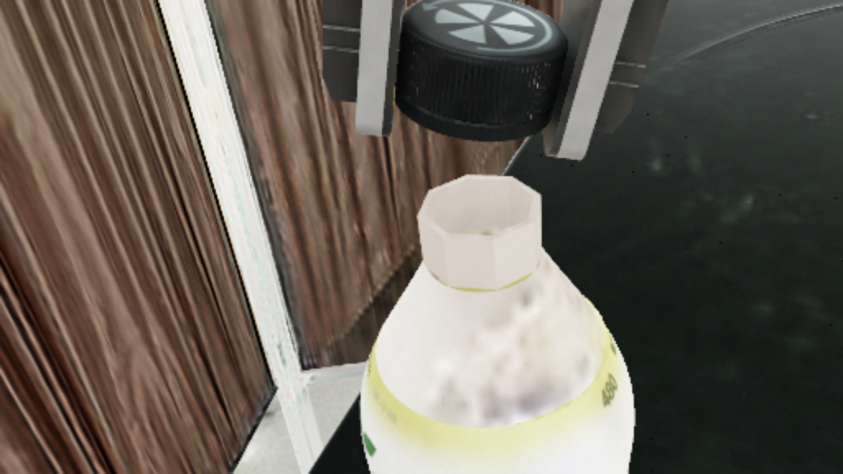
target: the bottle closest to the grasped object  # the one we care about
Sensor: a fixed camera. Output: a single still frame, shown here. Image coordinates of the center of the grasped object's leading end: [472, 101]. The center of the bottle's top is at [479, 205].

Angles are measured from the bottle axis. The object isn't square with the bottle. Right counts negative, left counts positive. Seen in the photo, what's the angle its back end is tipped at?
-13°
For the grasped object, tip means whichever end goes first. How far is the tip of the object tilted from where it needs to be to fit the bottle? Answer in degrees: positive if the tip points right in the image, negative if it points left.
-13°
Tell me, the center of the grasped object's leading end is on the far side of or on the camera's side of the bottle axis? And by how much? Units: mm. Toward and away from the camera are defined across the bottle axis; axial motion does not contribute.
Far side, 5.3 mm
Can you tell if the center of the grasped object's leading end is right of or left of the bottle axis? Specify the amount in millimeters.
Right, 0.4 mm
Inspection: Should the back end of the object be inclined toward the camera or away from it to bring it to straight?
The back end should be inclined 3° away from the camera.
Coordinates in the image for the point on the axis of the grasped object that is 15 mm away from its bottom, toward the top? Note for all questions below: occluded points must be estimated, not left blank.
[484, 28]
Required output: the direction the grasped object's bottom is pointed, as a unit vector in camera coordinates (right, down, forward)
[-0.10, 0.79, 0.60]
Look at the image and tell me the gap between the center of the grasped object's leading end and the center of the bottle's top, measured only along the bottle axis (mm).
20.9 mm
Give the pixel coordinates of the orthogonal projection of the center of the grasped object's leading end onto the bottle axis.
[471, 112]
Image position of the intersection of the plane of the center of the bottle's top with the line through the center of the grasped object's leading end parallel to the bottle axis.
[480, 191]
